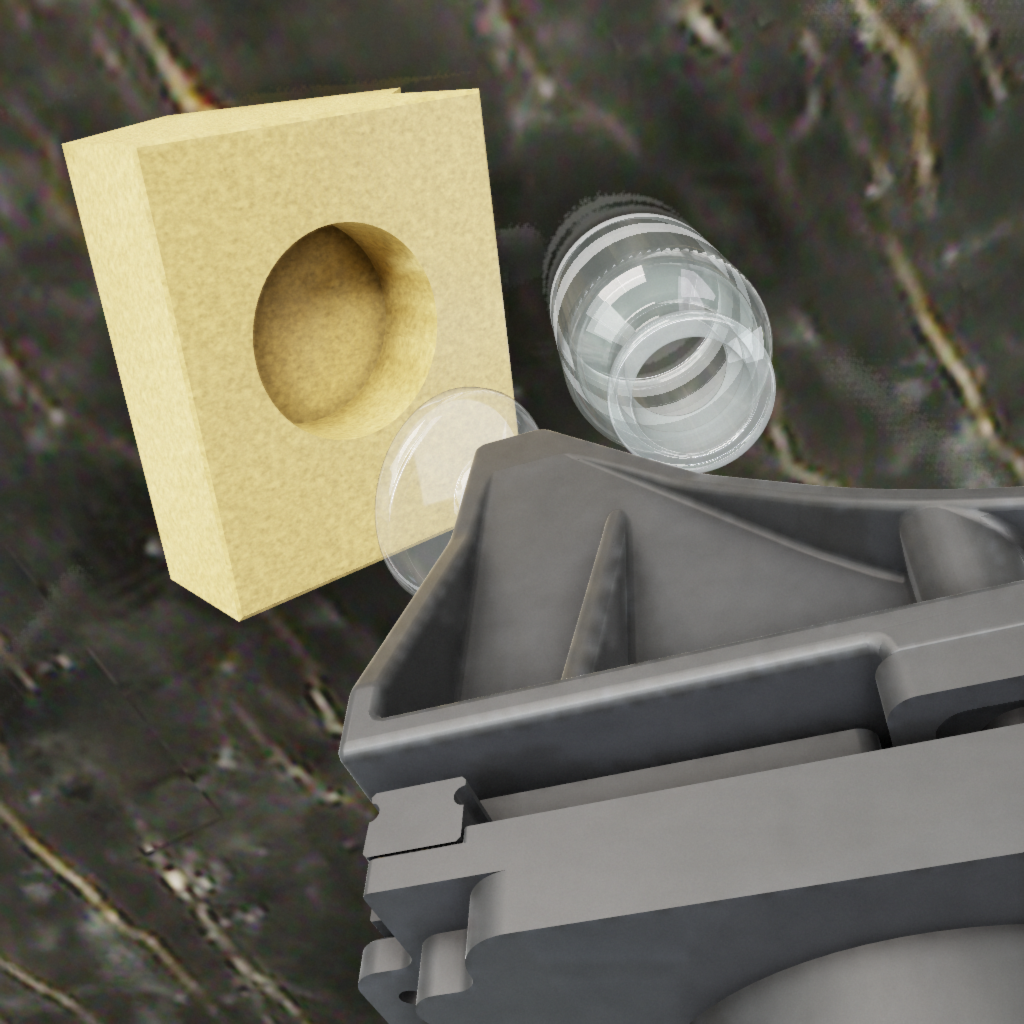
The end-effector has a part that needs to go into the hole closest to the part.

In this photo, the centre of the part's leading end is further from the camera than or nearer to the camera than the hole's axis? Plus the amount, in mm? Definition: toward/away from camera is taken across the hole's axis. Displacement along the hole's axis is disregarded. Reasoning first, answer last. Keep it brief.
Leading end at (455,495), hole at (350,333)
Gap along the axis ≈ 29.7 mm
Pushed straight in, it lands at (359,461)
Its miss has a component of 43.4 px further from the camera
Scale that way ≈ 4.45 px/mm
Offset = 43.4 / 4.45 = 9.8 mm
Answer: 9.8 mm further

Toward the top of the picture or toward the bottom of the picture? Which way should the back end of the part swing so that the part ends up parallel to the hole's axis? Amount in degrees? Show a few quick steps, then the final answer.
Leading end at (455,495)
10 mm back along its center line: (496,505)
If it were straight, that would be at (491,508)
The difference has a component of 4.2 px toward the top of the picture
At about 5.99 px/mm, that's 4.2 / 5.99 = 0.7 mm
Its back end leans asin(0.7 / 10) = 4° that way, so its leading end points toward the bottom of the picture
Answer: 4 degrees down

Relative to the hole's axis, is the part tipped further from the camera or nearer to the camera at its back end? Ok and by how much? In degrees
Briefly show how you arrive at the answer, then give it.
If it were straight, the part would be seen about 41° from end-on
It's seen about 45° from end-on
Its back end leans 45 - 41 = 4° further from the camera, so its leading end points nearer to the camera
Answer: 4 degrees further
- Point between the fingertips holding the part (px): (537,488)
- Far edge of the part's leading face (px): (525,511)
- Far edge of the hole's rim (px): (432,360)
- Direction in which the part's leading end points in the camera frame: [-0.72, -0.17, 0.67]
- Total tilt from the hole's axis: 6 degrees
